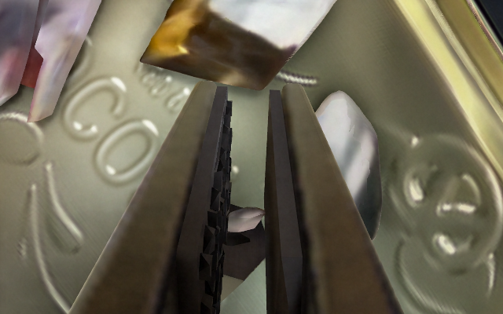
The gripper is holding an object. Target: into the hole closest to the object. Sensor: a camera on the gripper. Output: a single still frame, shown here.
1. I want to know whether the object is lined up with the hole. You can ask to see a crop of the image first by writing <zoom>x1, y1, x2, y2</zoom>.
<zoom>190, 180, 290, 280</zoom>
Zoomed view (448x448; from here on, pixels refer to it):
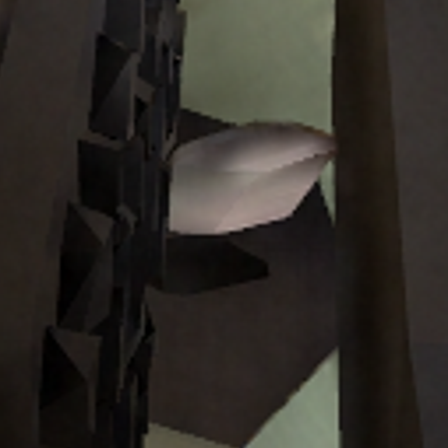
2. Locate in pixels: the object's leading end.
(212, 217)
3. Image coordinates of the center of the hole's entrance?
(186, 265)
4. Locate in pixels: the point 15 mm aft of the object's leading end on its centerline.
(259, 148)
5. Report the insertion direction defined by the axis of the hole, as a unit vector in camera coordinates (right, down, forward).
[-0.26, 0.46, 0.85]
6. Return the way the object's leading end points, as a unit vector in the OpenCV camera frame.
[-0.16, 0.34, 0.93]
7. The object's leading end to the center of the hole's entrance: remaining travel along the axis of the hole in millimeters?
1 mm
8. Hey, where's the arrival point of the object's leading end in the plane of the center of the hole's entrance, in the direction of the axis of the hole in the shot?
(209, 221)
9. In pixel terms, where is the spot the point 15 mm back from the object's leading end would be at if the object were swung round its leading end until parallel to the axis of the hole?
(295, 103)
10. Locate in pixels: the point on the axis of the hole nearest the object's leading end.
(189, 260)
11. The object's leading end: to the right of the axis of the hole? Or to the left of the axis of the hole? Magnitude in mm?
Right, 1 mm
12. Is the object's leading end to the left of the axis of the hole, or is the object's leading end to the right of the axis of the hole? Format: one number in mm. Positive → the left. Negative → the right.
-1
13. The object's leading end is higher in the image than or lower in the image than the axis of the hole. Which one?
Higher
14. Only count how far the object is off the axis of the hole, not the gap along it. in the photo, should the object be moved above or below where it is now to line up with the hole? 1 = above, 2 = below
2
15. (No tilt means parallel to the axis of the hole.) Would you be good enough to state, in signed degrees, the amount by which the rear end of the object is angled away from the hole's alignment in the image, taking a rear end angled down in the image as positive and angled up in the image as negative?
+8°
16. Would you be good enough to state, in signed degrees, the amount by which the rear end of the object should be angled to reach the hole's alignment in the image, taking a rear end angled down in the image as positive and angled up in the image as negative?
-8°
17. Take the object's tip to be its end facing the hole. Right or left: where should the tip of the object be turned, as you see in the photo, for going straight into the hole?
left
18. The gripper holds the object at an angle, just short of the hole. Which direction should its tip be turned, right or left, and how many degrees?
Left, 6 degrees
